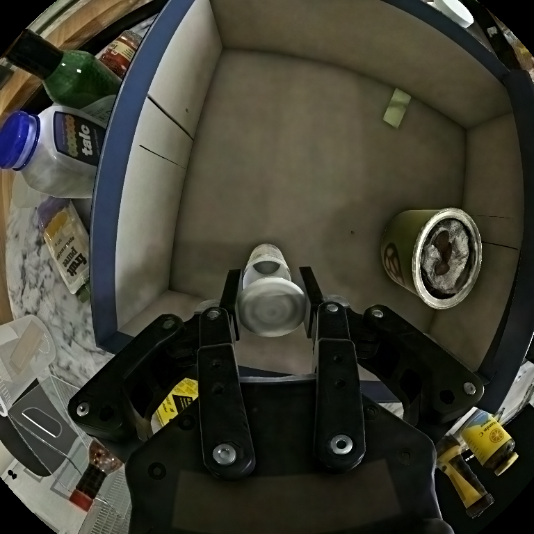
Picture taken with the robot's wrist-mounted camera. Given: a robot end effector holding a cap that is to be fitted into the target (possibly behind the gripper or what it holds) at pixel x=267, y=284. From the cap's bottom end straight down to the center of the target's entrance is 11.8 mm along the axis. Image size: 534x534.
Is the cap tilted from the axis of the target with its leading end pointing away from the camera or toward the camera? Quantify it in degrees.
Toward, 15 degrees
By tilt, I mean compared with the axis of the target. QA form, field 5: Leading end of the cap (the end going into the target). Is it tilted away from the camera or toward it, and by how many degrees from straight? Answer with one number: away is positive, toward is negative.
-15°
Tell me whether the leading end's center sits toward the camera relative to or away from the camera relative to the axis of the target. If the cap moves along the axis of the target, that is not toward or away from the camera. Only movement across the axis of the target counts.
Away
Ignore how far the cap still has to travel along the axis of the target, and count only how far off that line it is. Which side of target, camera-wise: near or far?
Far.
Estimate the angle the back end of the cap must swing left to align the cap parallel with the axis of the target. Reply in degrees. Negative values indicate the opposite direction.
0
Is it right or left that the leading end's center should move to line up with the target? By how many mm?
Left, 1.8 mm
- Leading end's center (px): (271, 299)
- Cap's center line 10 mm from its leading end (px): (272, 310)
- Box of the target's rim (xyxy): [242, 260, 291, 307]
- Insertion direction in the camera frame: [-0.01, -0.21, 0.98]
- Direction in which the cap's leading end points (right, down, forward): [-0.03, -0.46, 0.89]
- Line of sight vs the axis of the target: 16 degrees
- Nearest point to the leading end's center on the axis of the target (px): (267, 291)
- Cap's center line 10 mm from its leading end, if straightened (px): (271, 306)
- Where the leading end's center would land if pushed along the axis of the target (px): (270, 292)
